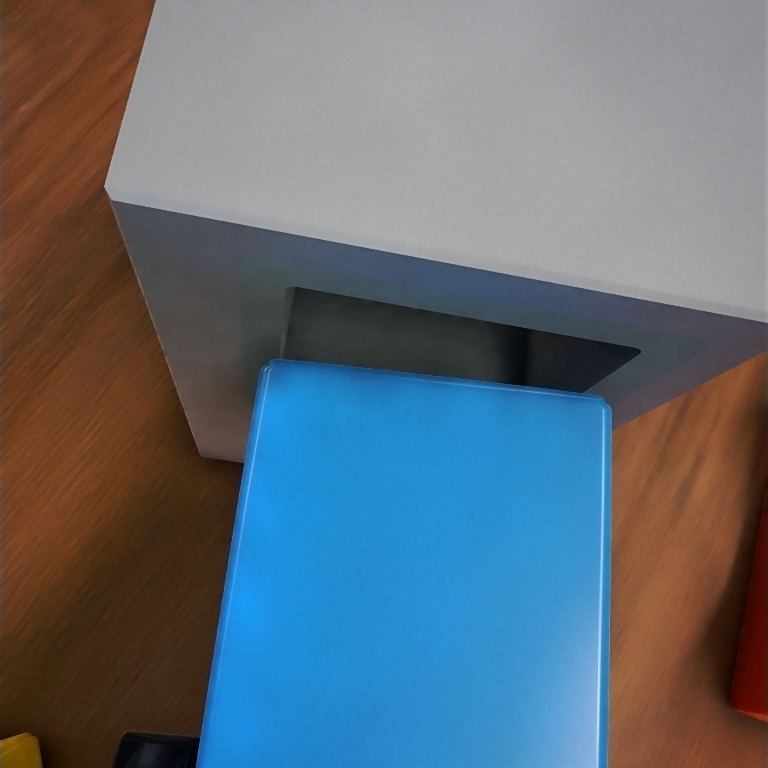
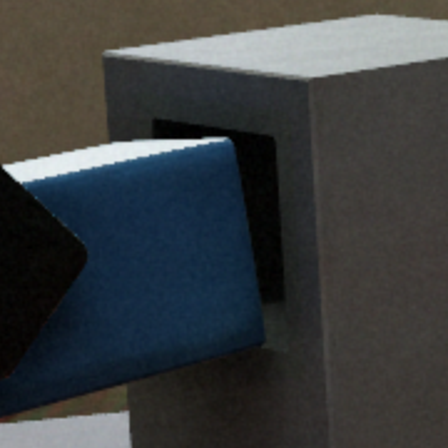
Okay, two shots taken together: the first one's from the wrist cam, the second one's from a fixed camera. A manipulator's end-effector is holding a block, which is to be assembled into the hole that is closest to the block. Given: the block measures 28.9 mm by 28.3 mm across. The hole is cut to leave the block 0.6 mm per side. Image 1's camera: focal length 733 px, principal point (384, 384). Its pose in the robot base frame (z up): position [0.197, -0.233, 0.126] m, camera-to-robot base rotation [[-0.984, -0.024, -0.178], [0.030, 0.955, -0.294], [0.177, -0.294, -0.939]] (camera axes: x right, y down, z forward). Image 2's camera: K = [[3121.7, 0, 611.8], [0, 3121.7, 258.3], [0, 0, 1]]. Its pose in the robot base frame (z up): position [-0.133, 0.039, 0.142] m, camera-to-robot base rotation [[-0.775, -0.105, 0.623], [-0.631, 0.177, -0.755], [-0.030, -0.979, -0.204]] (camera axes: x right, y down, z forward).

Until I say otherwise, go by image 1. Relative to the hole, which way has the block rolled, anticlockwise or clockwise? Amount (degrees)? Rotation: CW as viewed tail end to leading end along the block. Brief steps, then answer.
Across its leading end, its midline runs from (276, 398) to (565, 431)
Matched to the hole, that would run from (275, 394) to (559, 434)
So it's rolled about 6° anticlockwise
Final answer: Anticlockwise, 6 degrees
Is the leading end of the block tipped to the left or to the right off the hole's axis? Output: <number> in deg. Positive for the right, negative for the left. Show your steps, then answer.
Leading end at (421, 415)
20 mm back along its center line: (401, 630)
If it were straight, that would be at (398, 630)
The difference has a component of 2.8 px to the right
At about 11.24 px/mm, that's 2.8 / 11.24 = 0.2 mm
Its tail end leans asin(0.2 / 20) = 1° that way, so its leading end points to the left
Final answer: -1
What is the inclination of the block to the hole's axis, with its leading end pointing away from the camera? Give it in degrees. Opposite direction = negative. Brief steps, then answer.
If it were straight, the block would be seen about 74° from end-on
It's seen about 76° from end-on
Its tail end leans 76 - 74 = 2° further from the camera, so its leading end points nearer to the camera
Final answer: -2
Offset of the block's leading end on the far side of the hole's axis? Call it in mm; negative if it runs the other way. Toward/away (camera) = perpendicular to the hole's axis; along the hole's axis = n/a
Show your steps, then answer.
Image 1: leading end at (421, 415), hole at (429, 376)
Image 2: leading end at (194, 241), hole at (219, 233)
Let g be the gap along the axis, d the offset away from image 1's camera, and s the offset to the right in image 1
s ≈ -0.4 mm
In image 1 it looks 3.8 mm out along the axis: 0.94 g + 0.33 d = 3.8
In image 2 it looks 0.4 mm across the axis (down is positive): 1.0 d + 0.03 s = 0.4
Solving: g = 3.9 mm, d = 0.4 mm
Final answer: 0.4
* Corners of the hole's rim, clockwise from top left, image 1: (285, 284), (646, 349), (521, 434), (276, 395)
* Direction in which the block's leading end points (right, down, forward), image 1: [0.10, -0.96, 0.28]
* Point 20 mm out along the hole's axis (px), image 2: (96, 256)
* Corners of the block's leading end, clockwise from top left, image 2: (120, 140), (237, 136), (272, 345), (154, 339)
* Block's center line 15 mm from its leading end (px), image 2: (104, 263)
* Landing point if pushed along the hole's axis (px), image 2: (217, 236)
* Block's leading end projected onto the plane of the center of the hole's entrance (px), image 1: (425, 377)
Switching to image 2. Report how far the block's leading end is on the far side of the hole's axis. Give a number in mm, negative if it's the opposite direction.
0.4
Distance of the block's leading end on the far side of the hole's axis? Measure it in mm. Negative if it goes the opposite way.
0.4
